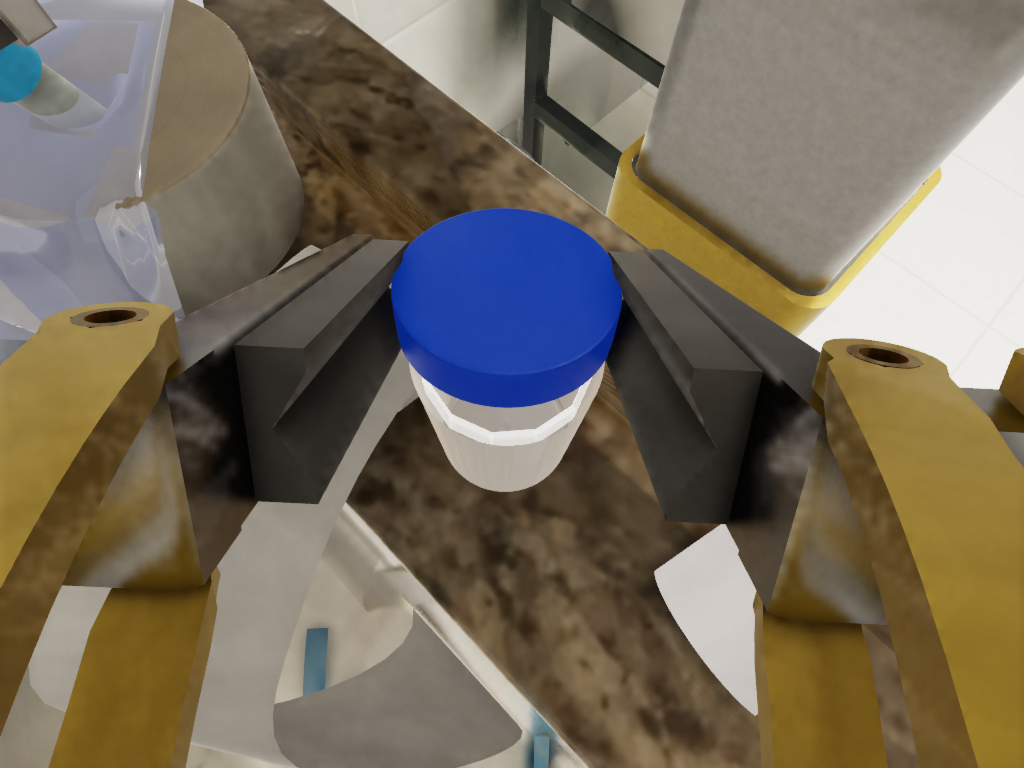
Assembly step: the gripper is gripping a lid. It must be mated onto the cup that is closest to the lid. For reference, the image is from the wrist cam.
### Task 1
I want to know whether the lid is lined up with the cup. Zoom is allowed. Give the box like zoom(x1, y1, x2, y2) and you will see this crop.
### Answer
zoom(290, 180, 680, 570)
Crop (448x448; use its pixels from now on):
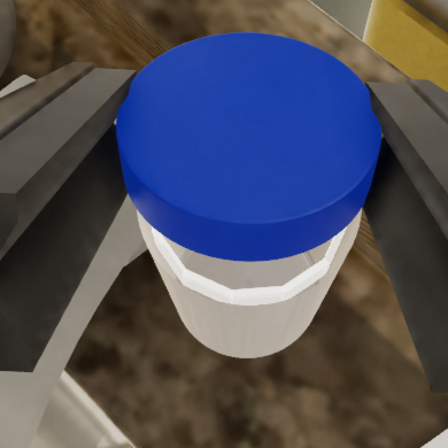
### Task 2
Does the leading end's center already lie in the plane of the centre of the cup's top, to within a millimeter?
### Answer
no
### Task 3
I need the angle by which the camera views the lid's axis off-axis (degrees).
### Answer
42 degrees
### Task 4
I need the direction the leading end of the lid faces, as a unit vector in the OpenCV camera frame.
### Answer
[-0.04, 0.57, 0.82]
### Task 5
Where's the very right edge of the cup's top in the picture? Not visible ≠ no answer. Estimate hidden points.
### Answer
[349, 204]
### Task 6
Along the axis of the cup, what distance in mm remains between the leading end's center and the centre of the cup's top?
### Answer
11.8 mm
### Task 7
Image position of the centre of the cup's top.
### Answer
[249, 201]
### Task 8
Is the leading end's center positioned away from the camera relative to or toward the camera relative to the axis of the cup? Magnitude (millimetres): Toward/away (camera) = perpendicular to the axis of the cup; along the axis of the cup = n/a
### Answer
away, 3.4 mm
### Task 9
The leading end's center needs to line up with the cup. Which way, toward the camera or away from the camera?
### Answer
toward
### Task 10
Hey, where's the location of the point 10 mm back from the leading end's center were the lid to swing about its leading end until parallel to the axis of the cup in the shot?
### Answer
[248, 127]
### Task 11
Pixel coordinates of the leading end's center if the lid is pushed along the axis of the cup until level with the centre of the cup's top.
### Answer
[247, 186]
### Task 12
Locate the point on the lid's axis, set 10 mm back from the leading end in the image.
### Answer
[249, 117]
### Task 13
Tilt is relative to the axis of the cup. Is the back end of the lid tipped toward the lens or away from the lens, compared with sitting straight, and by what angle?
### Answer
Away from the lens, 12°
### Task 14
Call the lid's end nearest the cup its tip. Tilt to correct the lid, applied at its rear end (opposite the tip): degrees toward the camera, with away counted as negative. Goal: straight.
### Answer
12°
